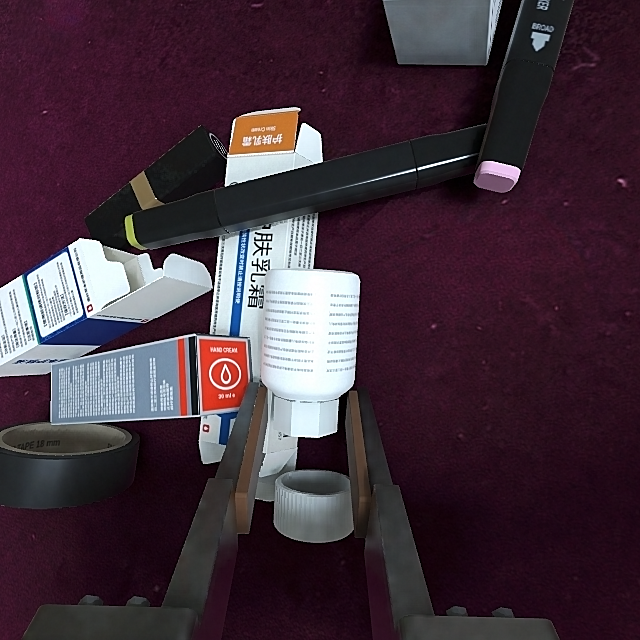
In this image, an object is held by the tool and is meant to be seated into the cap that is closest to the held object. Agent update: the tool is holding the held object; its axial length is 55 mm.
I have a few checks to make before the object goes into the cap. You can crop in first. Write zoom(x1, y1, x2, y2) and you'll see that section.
zoom(90, 210, 460, 580)
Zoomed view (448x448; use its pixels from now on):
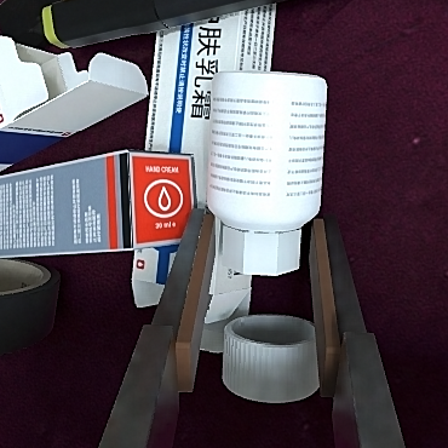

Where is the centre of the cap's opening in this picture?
(273,328)

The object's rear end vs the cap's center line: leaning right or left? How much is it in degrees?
0 deg

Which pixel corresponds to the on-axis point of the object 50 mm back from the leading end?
(269,92)

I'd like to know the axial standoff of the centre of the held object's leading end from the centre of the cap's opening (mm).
19.7 mm

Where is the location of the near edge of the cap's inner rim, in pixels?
(273,343)

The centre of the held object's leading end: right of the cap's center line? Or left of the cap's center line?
Left

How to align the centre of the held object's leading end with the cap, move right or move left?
Right

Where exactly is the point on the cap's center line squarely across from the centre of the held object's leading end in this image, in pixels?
(277,261)

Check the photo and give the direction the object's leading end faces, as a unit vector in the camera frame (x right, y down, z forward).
[-0.05, 1.00, 0.07]

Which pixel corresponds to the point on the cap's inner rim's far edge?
(273,315)

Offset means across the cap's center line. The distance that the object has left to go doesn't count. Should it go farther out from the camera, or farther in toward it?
Farther out from the camera, 2.1 mm.

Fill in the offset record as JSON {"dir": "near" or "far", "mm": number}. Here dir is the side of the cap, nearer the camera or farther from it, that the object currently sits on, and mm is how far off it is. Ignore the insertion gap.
{"dir": "near", "mm": 2.1}

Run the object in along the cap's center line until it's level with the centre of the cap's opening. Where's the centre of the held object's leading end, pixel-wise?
(257,329)

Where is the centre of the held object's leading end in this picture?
(260,262)

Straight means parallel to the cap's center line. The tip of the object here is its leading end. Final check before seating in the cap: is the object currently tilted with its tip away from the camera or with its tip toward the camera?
It is tilted with its tip 7° away from the camera.

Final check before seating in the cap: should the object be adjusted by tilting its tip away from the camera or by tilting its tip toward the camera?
It should be adjusted by tilting its tip 7° toward the camera.

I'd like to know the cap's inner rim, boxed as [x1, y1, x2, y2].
[231, 315, 316, 343]

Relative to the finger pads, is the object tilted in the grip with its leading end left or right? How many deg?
0 deg

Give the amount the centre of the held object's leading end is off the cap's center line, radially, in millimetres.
5.3 mm
